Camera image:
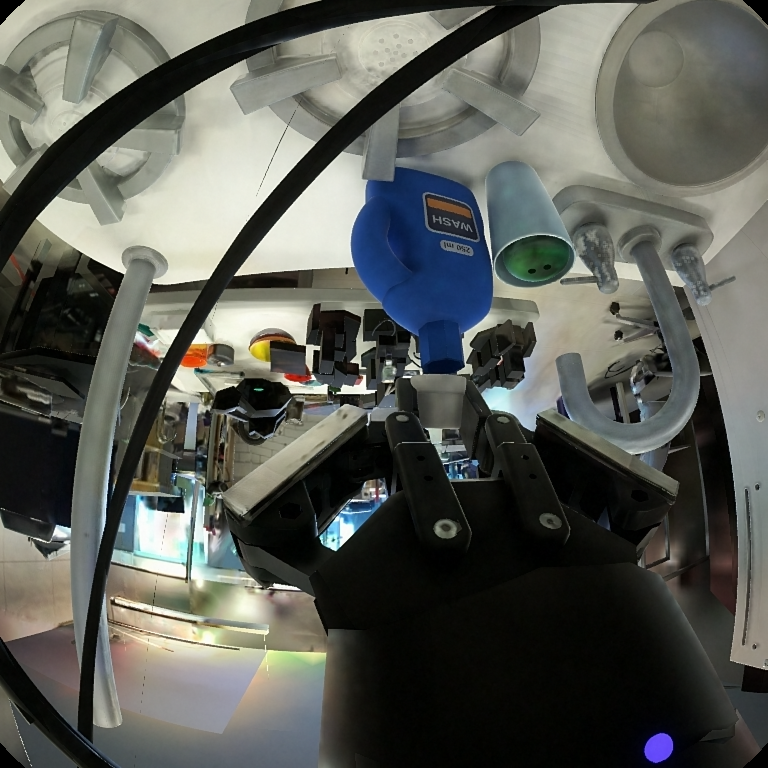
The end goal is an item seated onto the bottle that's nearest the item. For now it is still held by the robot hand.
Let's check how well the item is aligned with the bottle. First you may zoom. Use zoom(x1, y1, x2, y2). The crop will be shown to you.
zoom(390, 320, 510, 440)
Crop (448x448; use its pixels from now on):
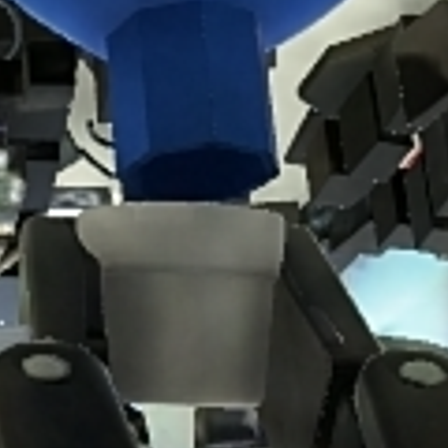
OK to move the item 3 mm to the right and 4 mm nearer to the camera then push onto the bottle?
No. Swing the item's rear end 6 degrees to the right and 13 degrees nearer to the camera, pivoting on its leading end. Then make that move, and slide it straight on.
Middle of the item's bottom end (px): [180, 216]
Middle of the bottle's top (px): [198, 175]
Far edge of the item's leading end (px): [184, 228]
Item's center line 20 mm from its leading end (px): [176, 380]
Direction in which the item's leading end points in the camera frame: [0.04, -0.99, 0.11]
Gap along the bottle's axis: 3 mm
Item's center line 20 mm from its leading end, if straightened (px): [192, 375]
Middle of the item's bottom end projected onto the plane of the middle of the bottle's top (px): [178, 189]
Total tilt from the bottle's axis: 14 degrees
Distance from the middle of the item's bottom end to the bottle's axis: 5 mm
